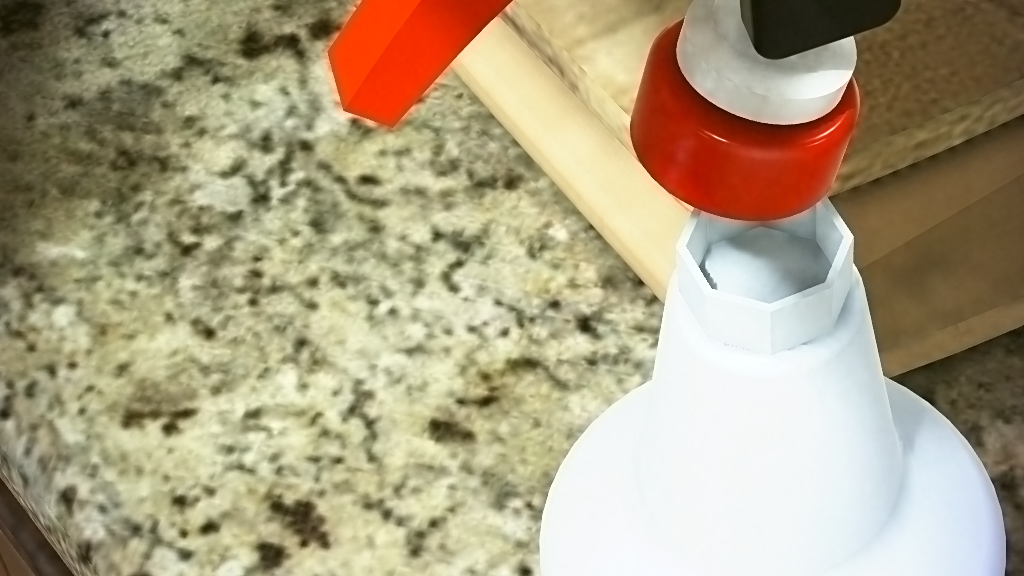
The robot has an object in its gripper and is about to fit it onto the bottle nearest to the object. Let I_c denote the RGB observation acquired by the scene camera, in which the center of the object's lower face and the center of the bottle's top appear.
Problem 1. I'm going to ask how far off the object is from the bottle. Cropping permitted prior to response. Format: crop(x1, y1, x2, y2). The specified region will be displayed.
crop(580, 10, 980, 410)
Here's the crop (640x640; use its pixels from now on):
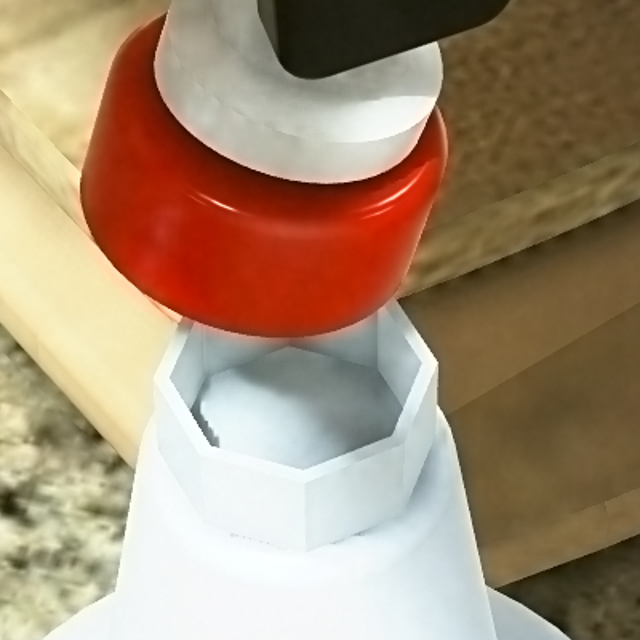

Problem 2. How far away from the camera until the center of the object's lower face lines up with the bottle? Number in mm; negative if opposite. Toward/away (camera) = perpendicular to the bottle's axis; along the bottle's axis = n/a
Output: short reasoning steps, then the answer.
Bottom at (246, 212), bottle at (295, 370)
Gap along the axis ≈ 13.3 mm
Pushed straight on, it lands at (249, 300)
Its miss has a component of 70.8 px away from the camera
Scale that way ≈ 7.86 px/mm
Offset = 70.8 / 7.86 = 9.0 mm
So: -9.0

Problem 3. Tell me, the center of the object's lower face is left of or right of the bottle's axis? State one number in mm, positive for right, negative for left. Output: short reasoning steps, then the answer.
Bottom at (246, 212), bottle at (295, 370)
Gap along the axis ≈ 13.3 mm
Pushed straight on, it lands at (249, 300)
Its miss has a component of 43.9 px left
Scale that way ≈ 10.19 px/mm
Offset = 43.9 / 10.19 = 4.3 mm
So: -4.3

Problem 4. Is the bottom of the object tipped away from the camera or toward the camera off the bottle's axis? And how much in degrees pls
4 deg toward
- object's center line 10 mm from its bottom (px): (270, 138)
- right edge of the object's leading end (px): (412, 237)
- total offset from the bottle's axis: 10.0 mm
